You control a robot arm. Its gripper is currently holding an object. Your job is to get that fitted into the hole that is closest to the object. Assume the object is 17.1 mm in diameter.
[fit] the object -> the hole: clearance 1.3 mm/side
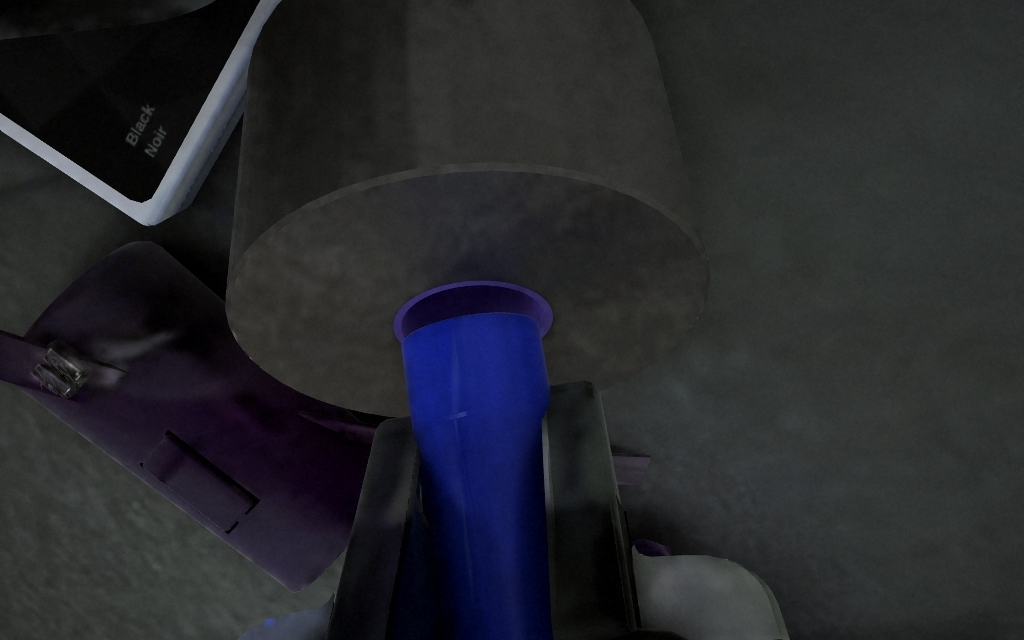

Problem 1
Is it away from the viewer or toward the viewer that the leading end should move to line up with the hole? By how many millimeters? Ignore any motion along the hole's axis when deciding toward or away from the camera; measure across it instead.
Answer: 9 mm away
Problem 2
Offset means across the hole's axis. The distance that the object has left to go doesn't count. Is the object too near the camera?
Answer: Yes
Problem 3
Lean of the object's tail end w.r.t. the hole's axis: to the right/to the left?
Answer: Right
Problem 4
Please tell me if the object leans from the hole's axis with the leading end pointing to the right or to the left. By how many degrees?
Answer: 4° left
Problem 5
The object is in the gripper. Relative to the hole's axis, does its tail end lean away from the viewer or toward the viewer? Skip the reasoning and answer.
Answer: Away
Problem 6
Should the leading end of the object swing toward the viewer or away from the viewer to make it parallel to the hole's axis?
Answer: Away
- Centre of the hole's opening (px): (473, 324)
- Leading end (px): (470, 335)
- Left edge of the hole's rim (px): (401, 330)
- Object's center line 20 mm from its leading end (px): (495, 498)
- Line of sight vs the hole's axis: 60°
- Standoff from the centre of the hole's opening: 7 mm
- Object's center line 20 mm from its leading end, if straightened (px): (481, 491)
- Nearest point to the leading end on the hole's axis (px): (476, 367)
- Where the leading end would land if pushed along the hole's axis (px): (467, 290)
